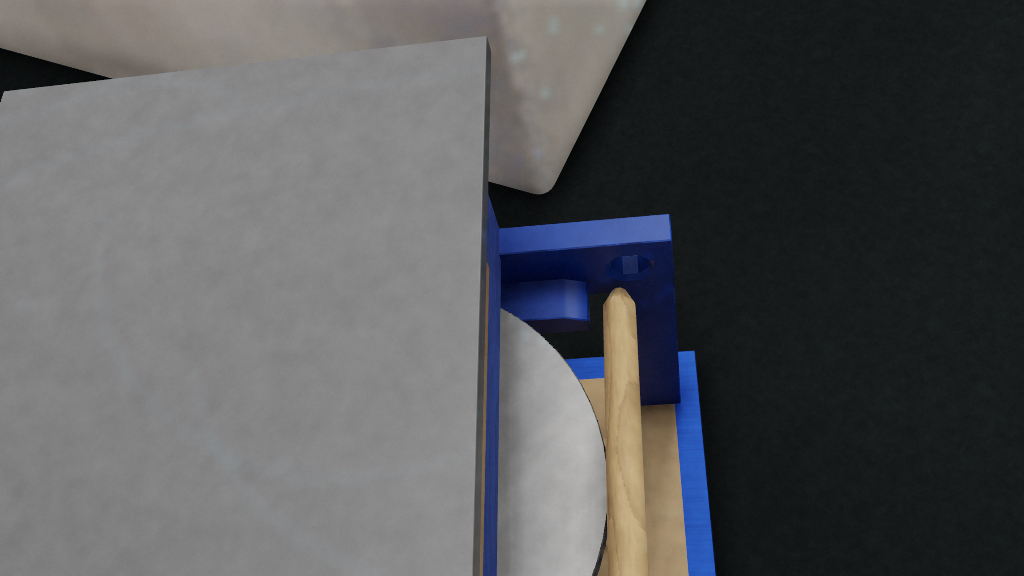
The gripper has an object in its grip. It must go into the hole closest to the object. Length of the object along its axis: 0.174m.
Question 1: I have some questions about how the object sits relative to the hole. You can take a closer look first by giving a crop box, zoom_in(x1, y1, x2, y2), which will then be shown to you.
zoom_in(540, 230, 710, 400)
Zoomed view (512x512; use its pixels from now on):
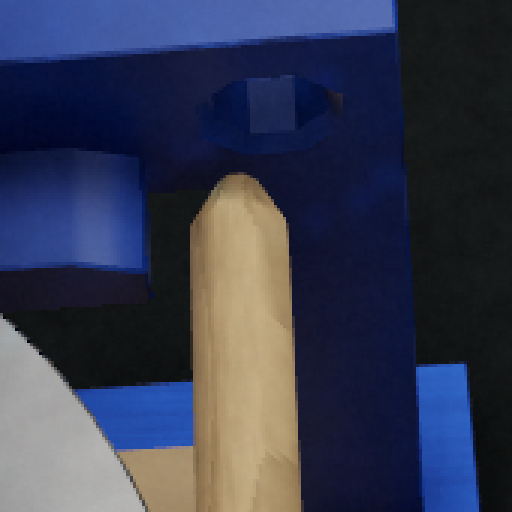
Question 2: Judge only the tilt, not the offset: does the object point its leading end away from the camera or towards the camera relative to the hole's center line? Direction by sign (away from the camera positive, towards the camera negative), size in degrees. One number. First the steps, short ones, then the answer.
If it were straight, the object would be seen about 61° from end-on
It's seen about 46° from end-on
Its tail end leans 61 - 46 = 15° towards the camera, so its leading end points away from the camera
Final answer: 15
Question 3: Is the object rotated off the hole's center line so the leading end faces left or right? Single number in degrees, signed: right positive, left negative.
1
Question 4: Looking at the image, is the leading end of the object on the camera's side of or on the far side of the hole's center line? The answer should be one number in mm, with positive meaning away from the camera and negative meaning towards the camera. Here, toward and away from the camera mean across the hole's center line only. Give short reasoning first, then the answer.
Leading end at (237, 185), hole at (271, 115)
Gap along the axis ≈ 2.6 mm
Pushed straight in, it lands at (236, 158)
Its miss has a component of 41.7 px away from the camera
Scale that way ≈ 6.01 px/mm
Offset = 41.7 / 6.01 = 6.9 mm
Final answer: 6.9
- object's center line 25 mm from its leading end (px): (245, 413)
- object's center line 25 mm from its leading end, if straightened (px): (252, 455)
